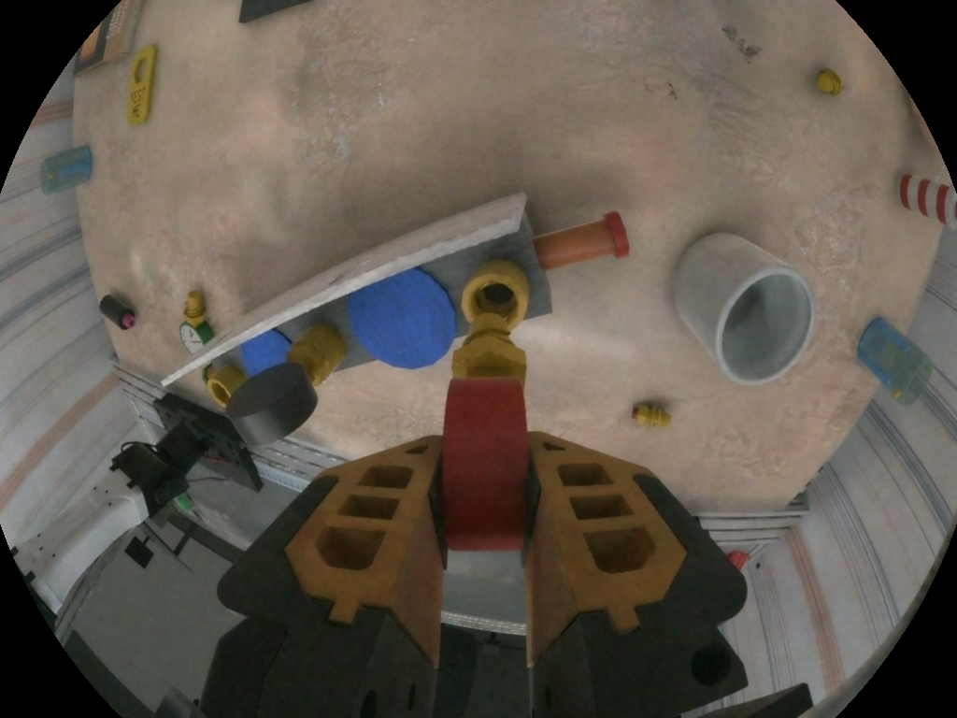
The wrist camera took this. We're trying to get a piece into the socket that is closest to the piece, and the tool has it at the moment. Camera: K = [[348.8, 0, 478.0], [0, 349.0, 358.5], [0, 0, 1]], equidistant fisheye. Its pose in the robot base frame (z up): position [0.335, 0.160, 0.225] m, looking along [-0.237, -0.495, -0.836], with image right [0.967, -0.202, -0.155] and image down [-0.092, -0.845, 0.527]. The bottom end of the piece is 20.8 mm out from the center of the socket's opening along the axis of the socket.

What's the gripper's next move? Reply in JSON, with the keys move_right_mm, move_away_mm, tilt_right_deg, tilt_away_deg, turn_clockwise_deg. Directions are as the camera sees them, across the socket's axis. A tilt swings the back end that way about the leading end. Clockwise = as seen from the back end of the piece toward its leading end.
{"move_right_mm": -0.5, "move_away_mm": 0.0, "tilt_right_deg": -10, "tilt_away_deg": -10, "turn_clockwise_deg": 0}

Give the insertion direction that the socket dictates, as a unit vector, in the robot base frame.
[0.00, 0.00, -1.00]

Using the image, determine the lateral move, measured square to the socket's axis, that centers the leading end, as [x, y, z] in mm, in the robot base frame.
[-0.5, 0.2, 0.0]

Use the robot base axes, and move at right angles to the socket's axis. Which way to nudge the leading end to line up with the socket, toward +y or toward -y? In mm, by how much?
+y, 0.2 mm

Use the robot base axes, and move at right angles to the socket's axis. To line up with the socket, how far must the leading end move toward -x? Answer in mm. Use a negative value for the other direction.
0.5

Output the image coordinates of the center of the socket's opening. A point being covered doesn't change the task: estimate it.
(493, 304)

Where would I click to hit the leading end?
(488, 326)

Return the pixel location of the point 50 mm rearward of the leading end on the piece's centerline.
(489, 434)

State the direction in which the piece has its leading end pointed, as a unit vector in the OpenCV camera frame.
[0.02, -0.69, 0.72]

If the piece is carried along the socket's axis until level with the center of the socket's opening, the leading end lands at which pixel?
(495, 305)

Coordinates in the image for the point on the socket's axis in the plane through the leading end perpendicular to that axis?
(487, 325)

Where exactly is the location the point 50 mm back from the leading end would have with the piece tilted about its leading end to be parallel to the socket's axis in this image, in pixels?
(464, 408)

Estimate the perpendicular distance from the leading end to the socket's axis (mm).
0.5 mm
